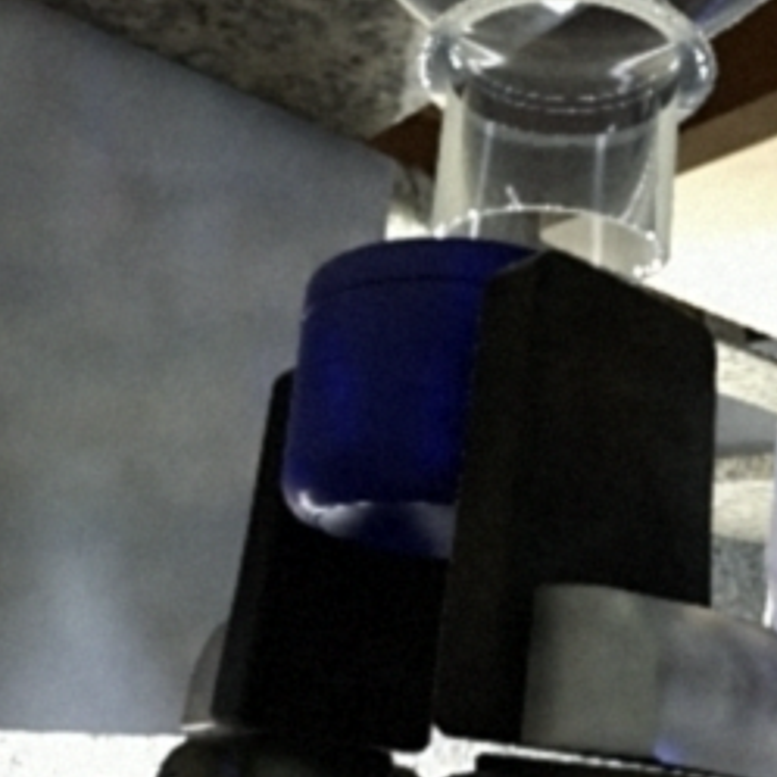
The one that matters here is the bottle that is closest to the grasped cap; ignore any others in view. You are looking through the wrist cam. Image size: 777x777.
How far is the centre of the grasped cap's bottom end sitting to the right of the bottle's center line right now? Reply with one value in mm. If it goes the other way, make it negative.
-8.3

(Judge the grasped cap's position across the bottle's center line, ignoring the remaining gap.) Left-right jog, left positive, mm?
-8.3 mm

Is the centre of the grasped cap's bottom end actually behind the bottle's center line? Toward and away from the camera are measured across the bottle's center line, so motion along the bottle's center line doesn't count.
no

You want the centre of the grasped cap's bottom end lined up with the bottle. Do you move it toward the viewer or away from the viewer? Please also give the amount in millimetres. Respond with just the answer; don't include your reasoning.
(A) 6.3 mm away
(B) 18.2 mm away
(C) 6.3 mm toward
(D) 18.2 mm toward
A

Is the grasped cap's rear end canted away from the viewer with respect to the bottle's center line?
no

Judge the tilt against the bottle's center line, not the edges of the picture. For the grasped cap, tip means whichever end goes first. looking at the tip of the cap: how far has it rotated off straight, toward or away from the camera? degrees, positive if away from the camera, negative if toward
+6°
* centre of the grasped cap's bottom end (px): [461, 309]
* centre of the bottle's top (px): [548, 252]
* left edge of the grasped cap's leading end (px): [307, 298]
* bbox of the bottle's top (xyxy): [429, 202, 670, 293]
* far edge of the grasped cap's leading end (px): [461, 365]
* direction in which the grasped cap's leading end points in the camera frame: [0.09, -0.93, 0.36]
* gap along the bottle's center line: 9.2 mm
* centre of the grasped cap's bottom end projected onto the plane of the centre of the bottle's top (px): [470, 222]
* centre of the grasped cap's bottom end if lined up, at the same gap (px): [541, 335]
